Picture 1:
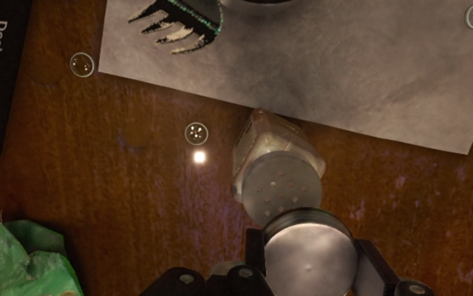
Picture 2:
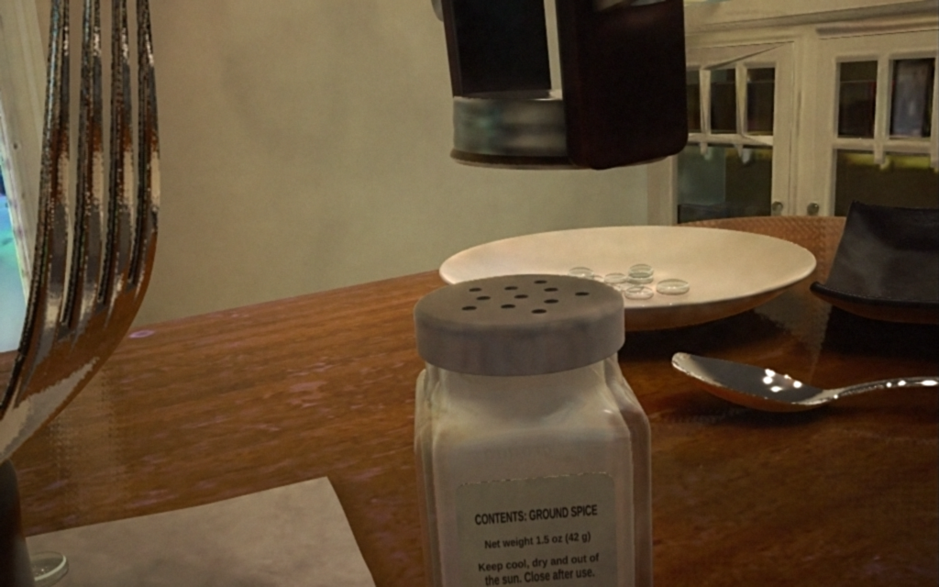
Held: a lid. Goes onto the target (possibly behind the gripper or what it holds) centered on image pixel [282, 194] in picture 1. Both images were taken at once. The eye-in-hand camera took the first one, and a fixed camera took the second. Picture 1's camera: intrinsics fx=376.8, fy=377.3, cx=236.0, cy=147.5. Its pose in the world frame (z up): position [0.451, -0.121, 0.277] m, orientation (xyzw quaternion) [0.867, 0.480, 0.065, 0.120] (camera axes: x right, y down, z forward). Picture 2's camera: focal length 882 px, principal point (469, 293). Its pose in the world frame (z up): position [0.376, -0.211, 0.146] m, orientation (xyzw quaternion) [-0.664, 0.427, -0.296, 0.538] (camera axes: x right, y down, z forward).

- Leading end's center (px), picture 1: (304, 250)
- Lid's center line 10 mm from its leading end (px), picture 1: (307, 264)
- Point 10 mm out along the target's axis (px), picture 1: (284, 202)
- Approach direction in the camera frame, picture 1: [0.00, -0.27, 0.96]
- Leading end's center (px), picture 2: (558, 156)
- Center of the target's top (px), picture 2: (517, 296)
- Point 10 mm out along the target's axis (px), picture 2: (514, 246)
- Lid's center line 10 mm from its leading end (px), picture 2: (558, 106)
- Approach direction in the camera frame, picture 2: [0.07, 0.97, 0.25]
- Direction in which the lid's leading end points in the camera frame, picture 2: [0.02, 0.97, 0.26]
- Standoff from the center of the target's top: 24.7 mm
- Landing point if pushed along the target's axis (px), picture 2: (563, 275)
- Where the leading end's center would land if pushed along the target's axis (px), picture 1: (296, 224)
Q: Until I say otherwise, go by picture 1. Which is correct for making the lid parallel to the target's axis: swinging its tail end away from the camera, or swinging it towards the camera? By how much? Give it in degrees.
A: Towards, 1°
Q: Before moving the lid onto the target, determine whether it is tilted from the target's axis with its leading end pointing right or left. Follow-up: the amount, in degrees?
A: Right, 2°
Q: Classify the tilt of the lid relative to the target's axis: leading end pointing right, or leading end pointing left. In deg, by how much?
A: Right, 2°
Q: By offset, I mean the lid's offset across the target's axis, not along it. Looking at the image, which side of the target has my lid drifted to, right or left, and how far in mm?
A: Right, 2.2 mm
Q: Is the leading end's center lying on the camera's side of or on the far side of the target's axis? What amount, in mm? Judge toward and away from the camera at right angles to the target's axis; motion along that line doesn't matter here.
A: Far side, 18.0 mm
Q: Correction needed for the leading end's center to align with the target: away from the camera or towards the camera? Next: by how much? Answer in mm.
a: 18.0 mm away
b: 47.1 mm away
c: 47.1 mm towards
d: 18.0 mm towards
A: d
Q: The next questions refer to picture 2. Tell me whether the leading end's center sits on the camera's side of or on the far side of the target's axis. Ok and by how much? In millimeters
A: Far side, 15.6 mm
